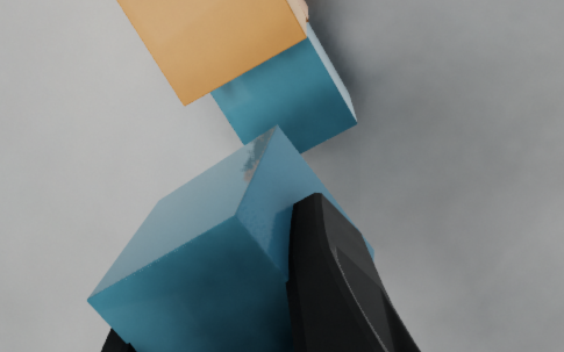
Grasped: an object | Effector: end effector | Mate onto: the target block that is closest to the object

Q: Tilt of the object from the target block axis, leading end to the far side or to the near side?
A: near side
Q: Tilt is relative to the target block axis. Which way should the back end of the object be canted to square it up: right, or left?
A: It should be canted right.
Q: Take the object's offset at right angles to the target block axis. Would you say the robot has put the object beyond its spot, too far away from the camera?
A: Yes
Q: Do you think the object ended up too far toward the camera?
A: No
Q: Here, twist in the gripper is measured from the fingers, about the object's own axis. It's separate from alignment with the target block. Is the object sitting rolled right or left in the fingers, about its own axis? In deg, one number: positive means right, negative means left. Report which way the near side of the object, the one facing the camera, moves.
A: -6
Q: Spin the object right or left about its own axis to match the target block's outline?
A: right
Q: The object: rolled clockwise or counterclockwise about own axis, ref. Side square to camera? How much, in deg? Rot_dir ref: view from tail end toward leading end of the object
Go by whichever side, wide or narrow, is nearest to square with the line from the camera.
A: clockwise, 35 degrees
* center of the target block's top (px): [281, 104]
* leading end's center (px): [262, 224]
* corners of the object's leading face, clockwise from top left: [158, 200], [277, 124], [375, 250], [250, 307]
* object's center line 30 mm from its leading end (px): [233, 303]
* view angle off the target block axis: 17 degrees
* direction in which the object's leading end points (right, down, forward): [0.25, -0.42, 0.87]
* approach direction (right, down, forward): [0.13, -0.35, 0.93]
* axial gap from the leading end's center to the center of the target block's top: 65.4 mm
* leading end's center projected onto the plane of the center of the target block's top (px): [275, 137]
